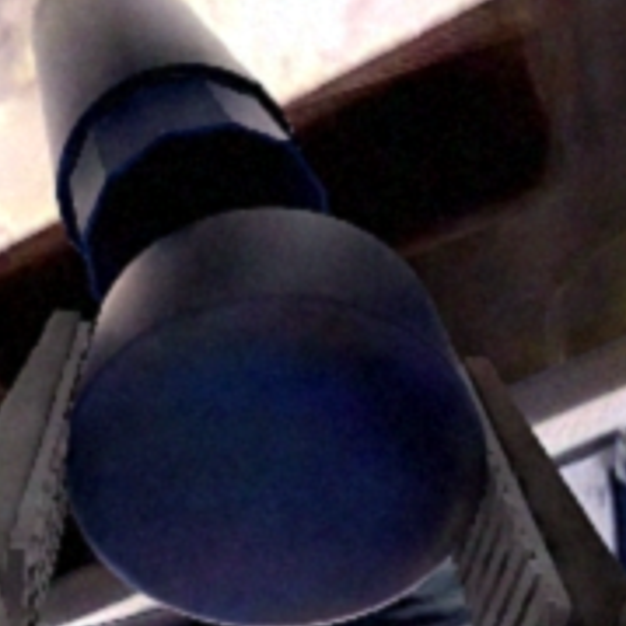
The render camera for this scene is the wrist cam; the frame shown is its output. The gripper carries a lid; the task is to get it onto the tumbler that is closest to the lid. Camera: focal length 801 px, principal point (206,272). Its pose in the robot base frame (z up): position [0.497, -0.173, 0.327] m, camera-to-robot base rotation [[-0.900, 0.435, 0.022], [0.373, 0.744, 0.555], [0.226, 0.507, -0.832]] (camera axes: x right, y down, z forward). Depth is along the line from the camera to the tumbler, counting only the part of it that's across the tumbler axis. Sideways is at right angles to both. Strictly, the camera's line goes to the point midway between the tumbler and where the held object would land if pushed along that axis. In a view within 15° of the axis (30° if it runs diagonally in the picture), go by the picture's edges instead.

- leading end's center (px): (265,366)
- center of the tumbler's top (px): (209,243)
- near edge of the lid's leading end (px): (201,216)
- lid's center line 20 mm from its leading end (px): (269,432)
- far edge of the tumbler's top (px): (252,333)
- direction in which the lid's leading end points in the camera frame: [0.03, -0.46, 0.89]
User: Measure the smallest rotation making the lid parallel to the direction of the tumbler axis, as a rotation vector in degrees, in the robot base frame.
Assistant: [-9, -12, 0]
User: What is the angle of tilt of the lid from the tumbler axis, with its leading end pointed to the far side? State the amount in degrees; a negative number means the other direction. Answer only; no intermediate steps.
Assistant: 9
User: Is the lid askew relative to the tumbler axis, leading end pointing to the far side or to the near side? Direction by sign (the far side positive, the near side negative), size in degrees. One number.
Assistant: 9
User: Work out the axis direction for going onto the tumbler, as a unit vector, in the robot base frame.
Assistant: [0.00, 0.00, -1.00]
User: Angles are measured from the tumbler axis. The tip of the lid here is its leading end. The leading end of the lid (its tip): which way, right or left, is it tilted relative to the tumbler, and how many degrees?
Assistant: Right, 12°
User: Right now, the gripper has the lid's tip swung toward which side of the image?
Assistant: Right
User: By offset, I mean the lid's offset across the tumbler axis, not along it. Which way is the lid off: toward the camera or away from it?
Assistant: Away from the camera, 3.5 mm.
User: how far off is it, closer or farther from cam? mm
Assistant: farther, 3.5 mm
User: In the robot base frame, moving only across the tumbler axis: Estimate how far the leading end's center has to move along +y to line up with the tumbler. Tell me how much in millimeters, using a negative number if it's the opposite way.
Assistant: -3.5
